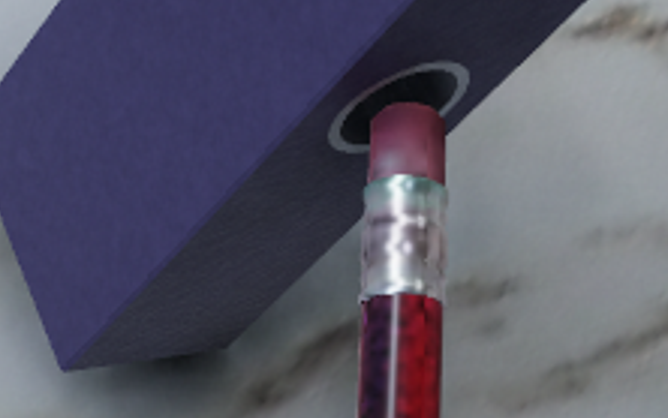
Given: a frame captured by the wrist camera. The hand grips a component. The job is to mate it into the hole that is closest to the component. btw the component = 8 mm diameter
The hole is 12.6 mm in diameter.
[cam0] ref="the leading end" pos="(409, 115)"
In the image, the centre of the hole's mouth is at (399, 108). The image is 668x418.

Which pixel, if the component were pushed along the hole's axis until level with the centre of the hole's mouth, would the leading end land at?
(399, 98)
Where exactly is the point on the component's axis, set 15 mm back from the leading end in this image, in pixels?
(404, 262)
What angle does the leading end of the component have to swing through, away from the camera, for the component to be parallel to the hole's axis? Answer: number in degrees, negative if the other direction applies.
-6
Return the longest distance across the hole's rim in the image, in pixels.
130
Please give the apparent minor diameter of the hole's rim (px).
53
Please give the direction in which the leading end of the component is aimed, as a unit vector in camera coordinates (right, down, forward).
[0.03, -0.91, 0.42]
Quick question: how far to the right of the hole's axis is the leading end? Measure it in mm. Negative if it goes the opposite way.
0.5
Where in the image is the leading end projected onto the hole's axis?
(408, 125)
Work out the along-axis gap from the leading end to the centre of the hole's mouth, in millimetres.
2.1
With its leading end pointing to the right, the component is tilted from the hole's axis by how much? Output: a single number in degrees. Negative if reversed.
26
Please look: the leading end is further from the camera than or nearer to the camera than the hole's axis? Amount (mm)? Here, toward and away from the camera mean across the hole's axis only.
2.1 mm nearer
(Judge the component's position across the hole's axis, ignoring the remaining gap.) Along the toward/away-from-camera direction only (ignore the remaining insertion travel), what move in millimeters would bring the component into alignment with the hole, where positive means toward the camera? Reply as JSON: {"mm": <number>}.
{"mm": -2.1}
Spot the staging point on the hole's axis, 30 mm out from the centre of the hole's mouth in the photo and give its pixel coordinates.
(539, 377)
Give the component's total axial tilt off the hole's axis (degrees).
27
